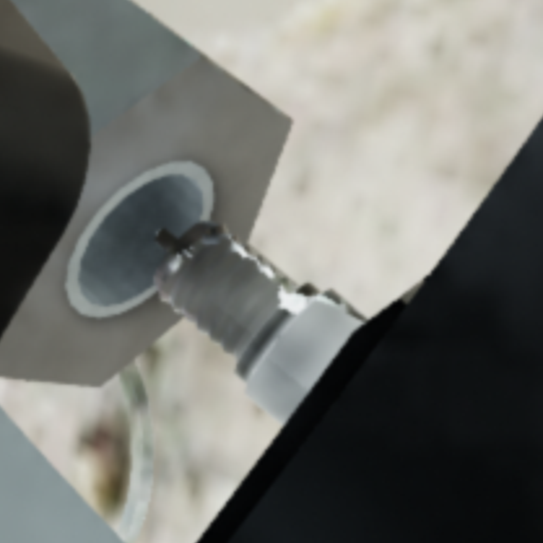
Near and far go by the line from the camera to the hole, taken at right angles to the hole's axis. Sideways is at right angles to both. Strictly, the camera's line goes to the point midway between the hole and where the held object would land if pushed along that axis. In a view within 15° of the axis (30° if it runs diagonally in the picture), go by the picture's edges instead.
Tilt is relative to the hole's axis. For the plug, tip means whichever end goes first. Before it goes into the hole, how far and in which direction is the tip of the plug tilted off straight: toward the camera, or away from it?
14° toward the camera
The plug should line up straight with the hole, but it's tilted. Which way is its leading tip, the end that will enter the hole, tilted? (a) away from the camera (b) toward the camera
b
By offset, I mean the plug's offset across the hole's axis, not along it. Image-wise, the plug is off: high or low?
High
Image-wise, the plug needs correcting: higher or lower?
Lower
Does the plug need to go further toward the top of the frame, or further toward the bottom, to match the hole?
Further toward the bottom
